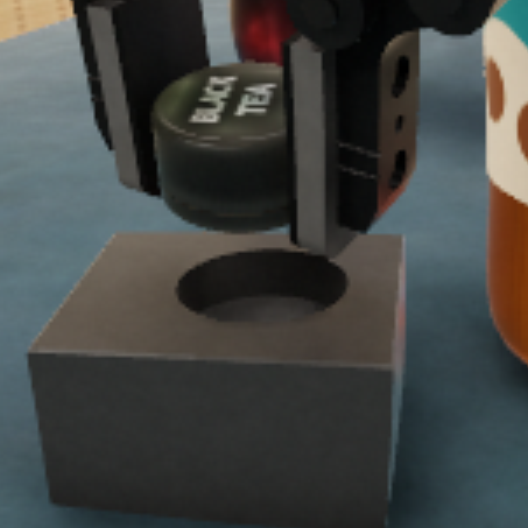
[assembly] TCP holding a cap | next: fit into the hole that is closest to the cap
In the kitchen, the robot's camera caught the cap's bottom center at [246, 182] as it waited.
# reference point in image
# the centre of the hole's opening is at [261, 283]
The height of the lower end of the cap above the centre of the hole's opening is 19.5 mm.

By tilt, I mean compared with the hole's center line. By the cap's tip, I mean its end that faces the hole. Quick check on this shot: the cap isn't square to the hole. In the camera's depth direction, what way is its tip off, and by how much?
Away from the camera, 14°
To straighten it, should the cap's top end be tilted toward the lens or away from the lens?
Away from the lens, 14 degrees.
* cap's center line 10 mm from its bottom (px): [241, 132]
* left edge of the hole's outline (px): [175, 288]
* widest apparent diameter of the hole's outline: 172 px
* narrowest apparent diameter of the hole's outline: 73 px
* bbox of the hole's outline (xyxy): [175, 249, 347, 323]
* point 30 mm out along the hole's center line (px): [248, 121]
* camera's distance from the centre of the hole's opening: 18.6 cm
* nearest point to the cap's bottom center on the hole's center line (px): [254, 179]
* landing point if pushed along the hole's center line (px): [254, 286]
